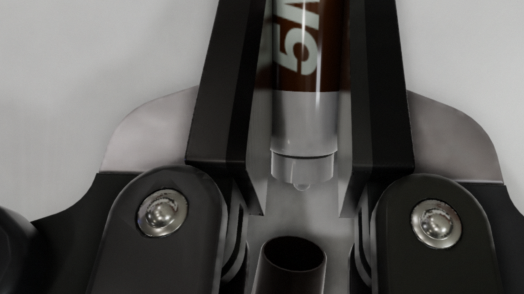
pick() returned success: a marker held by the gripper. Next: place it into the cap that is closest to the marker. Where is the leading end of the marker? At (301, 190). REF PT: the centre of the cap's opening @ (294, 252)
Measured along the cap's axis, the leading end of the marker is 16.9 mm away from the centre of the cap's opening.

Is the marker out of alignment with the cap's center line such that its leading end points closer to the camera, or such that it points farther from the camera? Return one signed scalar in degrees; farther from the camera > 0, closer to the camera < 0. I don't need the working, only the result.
0

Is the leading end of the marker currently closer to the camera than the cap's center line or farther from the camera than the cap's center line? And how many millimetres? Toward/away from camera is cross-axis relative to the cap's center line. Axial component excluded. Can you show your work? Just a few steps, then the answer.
Leading end at (301, 190), cap at (294, 252)
Gap along the axis ≈ 16.9 mm
Pushed straight in, it lands at (291, 257)
Its miss has a component of 5.1 px closer to the camera
Scale that way ≈ 2.39 px/mm
Offset = 5.1 / 2.39 = 2.1 mm
=> 2.1 mm closer

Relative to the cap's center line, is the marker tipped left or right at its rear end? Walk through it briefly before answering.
Leading end at (301, 190)
30 mm back along its center line: (305, 49)
If it were straight, that would be at (323, 51)
The difference has a component of 17.3 px left
At about 5.01 px/mm, that's 17.3 / 5.01 = 3.5 mm
Its rear end leans asin(3.5 / 30) = 7° that way, so its leading end points right
=> left

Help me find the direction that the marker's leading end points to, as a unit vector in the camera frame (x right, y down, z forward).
[-0.03, 0.97, 0.24]
